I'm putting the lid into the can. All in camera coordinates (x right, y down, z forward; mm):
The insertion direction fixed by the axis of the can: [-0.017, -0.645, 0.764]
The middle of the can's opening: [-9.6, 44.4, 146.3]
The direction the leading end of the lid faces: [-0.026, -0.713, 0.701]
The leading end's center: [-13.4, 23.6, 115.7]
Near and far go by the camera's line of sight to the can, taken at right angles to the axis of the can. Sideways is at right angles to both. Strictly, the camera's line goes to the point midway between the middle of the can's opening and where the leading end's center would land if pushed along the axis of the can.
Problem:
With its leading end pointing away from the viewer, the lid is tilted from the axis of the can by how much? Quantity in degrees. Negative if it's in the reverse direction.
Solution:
-5
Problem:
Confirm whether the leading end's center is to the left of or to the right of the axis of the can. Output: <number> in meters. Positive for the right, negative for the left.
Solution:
-0.0072
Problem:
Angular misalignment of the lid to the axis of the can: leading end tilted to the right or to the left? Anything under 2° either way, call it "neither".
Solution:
neither
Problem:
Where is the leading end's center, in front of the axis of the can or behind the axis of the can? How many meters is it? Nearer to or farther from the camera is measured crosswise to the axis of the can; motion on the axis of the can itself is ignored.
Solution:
0.0351 m in front
